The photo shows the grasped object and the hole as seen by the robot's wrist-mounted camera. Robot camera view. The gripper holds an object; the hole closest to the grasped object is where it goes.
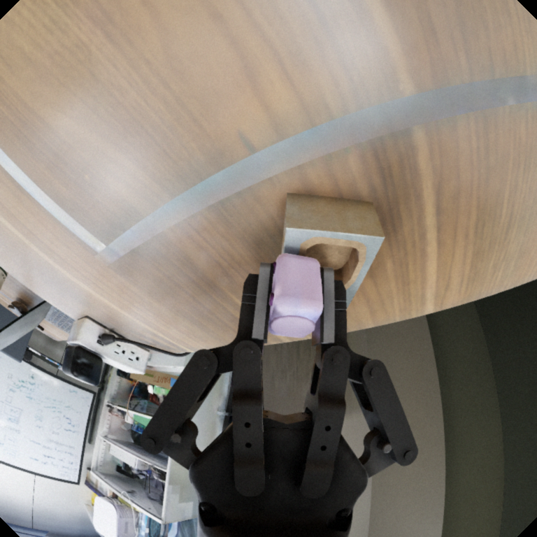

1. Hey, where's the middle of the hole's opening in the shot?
[329, 268]
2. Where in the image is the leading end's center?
[293, 271]
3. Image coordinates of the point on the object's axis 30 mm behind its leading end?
[293, 321]
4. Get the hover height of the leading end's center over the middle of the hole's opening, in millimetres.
5.1 mm
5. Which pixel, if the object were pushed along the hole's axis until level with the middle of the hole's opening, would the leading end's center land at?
[293, 264]
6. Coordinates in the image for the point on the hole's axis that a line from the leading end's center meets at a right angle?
[330, 275]
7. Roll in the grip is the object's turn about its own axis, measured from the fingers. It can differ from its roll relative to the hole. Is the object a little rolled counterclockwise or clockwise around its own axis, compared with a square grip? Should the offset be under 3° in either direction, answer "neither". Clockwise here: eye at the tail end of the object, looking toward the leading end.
Clockwise
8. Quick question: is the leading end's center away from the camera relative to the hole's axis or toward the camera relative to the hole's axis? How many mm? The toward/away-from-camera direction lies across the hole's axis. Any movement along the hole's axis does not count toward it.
Toward, 5.1 mm
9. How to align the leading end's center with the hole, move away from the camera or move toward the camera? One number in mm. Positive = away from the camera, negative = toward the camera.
5.1
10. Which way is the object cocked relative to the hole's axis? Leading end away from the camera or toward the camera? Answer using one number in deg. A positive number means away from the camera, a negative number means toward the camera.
1
